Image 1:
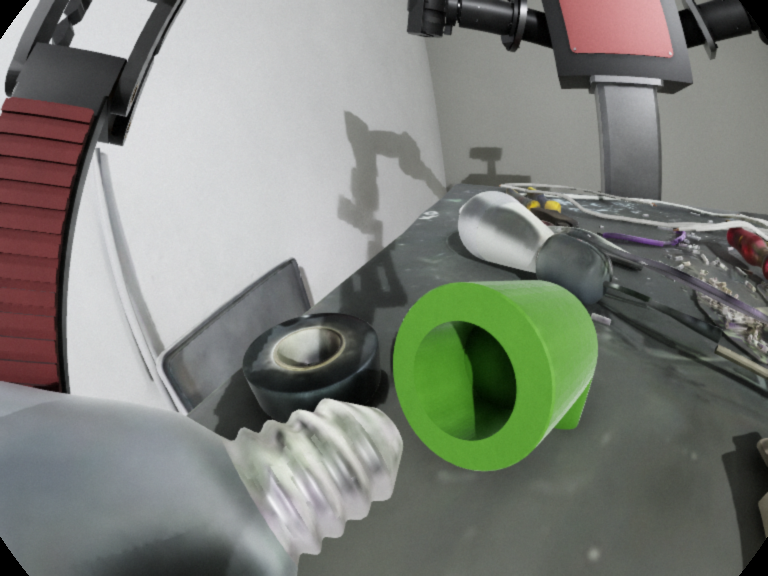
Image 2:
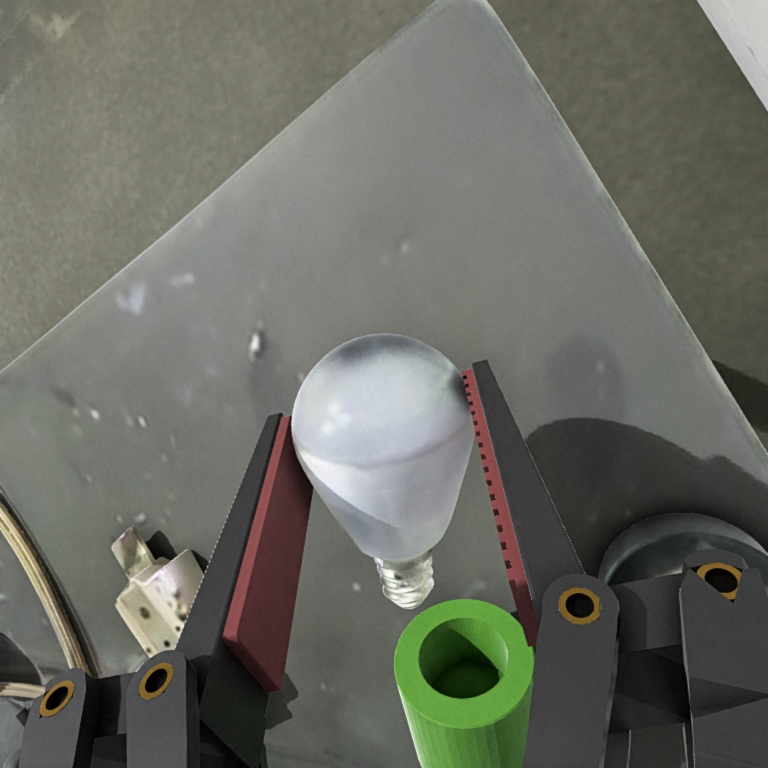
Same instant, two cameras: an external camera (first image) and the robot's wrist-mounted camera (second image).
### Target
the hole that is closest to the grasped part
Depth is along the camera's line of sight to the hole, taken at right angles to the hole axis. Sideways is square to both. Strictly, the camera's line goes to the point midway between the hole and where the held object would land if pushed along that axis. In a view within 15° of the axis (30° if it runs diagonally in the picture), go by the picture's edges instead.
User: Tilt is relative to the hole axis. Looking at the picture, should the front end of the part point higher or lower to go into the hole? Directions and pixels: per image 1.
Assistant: lower

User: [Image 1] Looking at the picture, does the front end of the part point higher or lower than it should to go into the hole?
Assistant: higher

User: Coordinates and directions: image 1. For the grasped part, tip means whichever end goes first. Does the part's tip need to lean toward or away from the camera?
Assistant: It needs to lean away from the camera.

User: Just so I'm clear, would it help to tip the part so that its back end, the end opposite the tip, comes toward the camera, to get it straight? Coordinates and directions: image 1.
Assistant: Yes

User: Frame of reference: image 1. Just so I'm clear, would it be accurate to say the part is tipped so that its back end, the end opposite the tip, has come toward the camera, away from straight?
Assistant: No

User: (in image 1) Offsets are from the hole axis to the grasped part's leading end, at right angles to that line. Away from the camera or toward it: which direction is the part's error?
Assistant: Toward the camera.

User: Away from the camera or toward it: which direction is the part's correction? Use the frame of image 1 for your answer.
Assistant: Away from the camera.

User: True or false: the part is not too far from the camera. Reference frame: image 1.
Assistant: True
